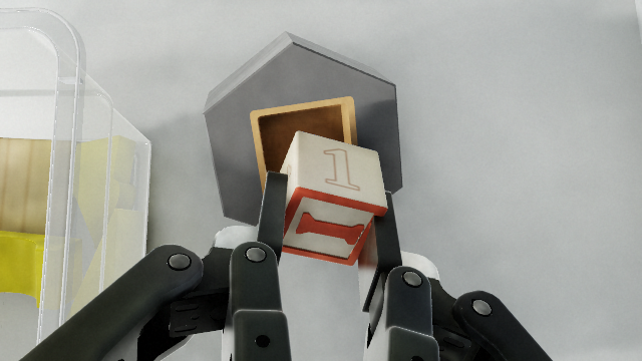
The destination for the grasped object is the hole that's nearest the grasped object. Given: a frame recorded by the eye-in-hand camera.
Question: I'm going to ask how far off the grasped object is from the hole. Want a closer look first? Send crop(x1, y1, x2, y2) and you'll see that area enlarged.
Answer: crop(250, 70, 440, 260)
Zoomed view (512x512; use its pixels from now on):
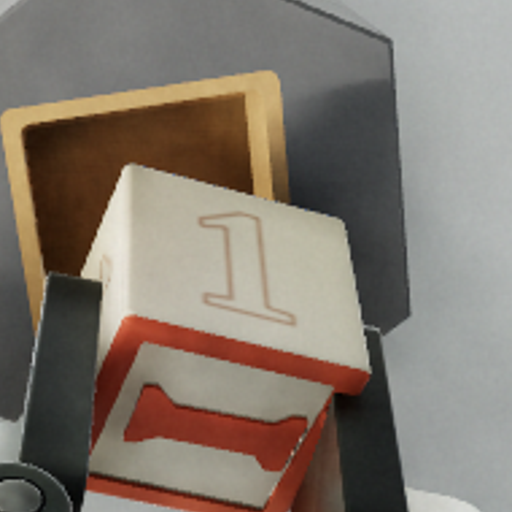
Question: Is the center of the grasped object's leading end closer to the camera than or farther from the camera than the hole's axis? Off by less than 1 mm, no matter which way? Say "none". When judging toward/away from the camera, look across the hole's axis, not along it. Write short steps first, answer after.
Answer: Leading end at [198, 272], hole at [156, 223]
Gap along the axis ≈ 9.7 mm
Pushed straight in, it lands at [189, 248]
Its miss has a component of 35.6 px farther from the camera
Scale that way ≈ 6.72 px/mm
Offset = 35.6 / 6.72 = 5.3 mm
Answer: farther
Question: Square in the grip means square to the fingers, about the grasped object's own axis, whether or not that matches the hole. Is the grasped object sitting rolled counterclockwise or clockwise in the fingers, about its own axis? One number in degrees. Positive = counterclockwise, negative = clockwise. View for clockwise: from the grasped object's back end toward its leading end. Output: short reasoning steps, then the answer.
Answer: Across its leading end, its midline runs from [89, 245] to [303, 298]
Square in the fingers, that would run from [86, 256] to [308, 288]
So it's rolled about 7° clockwise
Answer: -7
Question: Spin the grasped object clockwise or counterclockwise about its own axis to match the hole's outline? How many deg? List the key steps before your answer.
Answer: Across its leading end, its midline runs from [89, 245] to [303, 298]
Matched to the hole, that would run from [85, 282] to [311, 262]
So it's rolled about 25° clockwise
Answer: counterclockwise, 25°
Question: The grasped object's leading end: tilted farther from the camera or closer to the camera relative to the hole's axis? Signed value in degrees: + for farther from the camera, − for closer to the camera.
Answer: -17
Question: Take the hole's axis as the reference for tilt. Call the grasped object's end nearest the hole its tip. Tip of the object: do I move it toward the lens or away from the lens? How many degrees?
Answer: Away from the lens, 17°
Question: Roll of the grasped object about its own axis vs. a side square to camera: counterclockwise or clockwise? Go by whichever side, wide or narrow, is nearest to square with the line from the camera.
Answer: clockwise
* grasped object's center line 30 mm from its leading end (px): [206, 435]
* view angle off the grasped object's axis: 40°
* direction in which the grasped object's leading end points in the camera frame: [-0.03, -0.66, 0.75]
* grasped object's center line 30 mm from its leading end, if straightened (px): [233, 361]
